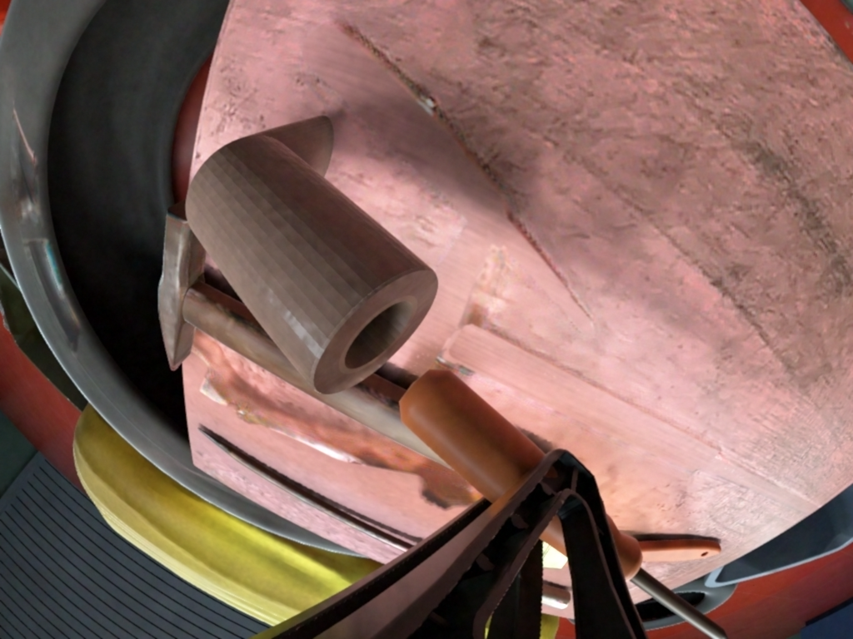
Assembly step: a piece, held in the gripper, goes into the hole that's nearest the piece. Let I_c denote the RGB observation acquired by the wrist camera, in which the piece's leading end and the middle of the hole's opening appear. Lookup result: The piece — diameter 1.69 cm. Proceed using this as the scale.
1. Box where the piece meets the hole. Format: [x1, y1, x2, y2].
[280, 190, 600, 510]
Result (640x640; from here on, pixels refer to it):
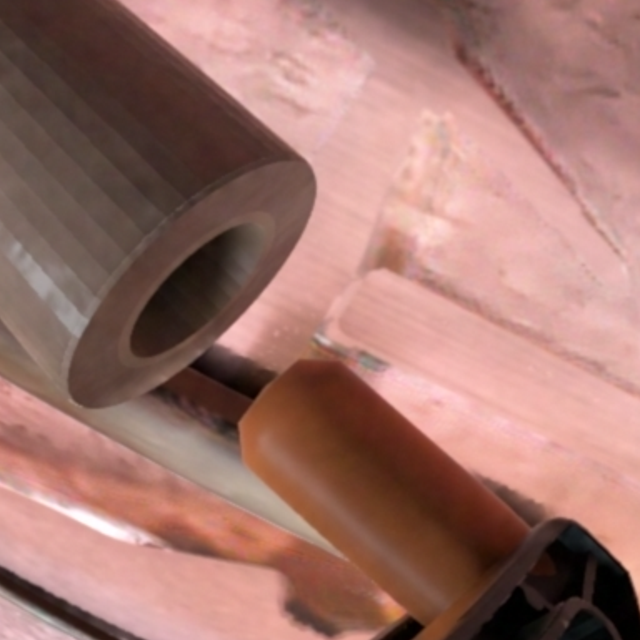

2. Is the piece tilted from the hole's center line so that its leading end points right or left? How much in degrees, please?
2° left

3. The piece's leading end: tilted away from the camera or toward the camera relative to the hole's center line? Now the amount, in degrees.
13° toward

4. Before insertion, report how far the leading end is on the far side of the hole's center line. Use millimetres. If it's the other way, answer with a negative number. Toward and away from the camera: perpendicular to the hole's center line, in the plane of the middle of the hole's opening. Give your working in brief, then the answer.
Leading end at x=264, y=387, hole at x=199, y=292
Gap along the axis ≈ 9.0 mm
Pushed straight in, it lands at x=210, y=333
Its miss has a component of 36.5 px away from the camera
Scale that way ≈ 2.91 px/mm
Offset = 36.5 / 2.91 = 12.5 mm
So: 12.5
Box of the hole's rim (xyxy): [129, 223, 265, 357]
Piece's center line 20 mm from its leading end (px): x=395, y=503
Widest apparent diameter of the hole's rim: 181 px
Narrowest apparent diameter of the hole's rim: 62 px
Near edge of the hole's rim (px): x=176, y=267
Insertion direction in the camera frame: [-0.70, -0.66, 0.28]
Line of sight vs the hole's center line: 70°
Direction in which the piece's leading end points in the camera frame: [-0.74, -0.67, 0.06]
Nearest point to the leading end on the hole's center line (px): x=261, y=354
